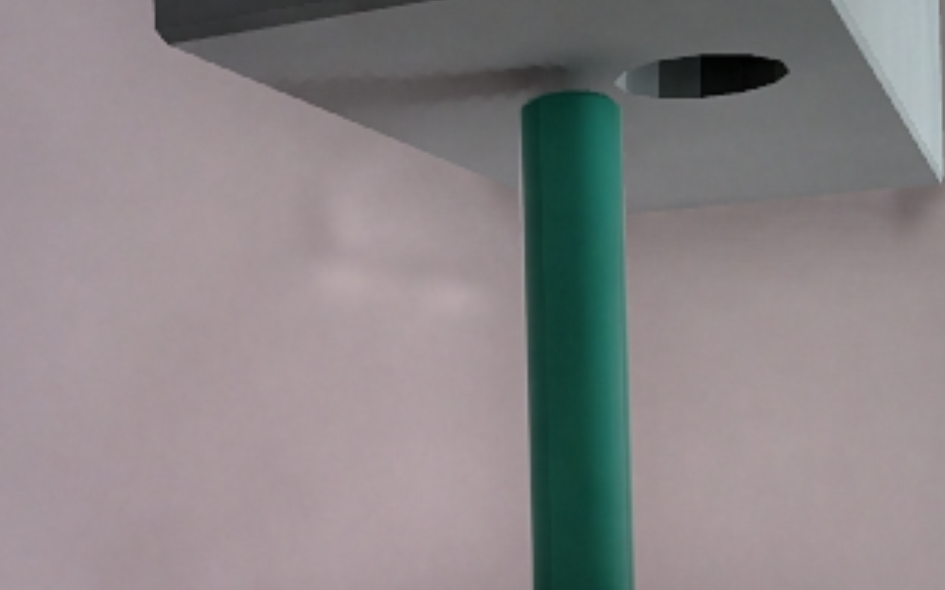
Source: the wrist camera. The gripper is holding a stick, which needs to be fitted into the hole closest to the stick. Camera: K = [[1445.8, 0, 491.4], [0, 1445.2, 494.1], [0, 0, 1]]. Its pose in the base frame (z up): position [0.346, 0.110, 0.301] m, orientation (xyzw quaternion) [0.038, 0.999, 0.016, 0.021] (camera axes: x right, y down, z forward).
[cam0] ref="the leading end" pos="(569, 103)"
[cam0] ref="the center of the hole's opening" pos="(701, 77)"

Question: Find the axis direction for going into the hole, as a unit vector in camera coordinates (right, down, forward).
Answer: [-0.04, -1.00, -0.03]
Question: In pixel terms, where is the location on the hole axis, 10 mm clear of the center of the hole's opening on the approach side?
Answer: (707, 278)
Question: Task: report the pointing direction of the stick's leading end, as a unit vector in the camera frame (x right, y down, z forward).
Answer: [-0.03, -1.00, 0.03]
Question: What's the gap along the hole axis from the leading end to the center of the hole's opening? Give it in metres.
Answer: 0.0015 m
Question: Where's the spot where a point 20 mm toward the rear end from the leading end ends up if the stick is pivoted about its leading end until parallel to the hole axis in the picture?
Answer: (583, 513)
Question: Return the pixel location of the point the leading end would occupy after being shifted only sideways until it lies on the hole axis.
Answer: (702, 106)
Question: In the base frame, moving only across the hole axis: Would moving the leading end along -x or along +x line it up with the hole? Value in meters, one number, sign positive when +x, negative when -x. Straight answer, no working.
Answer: -0.0066
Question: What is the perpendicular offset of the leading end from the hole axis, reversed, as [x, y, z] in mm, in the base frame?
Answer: [-6.6, 0.3, -2.0]
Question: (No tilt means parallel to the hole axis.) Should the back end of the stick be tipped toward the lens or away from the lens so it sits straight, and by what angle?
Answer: Away from the lens, 4°
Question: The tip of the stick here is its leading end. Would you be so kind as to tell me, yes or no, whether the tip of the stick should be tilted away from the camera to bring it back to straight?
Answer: No
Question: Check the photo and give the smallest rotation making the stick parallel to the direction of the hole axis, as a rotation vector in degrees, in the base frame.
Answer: [-4, 0, 0]
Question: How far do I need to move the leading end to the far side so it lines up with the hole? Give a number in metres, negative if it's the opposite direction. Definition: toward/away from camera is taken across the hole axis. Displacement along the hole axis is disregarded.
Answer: 0.0024
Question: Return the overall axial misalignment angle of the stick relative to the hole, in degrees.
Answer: 4°
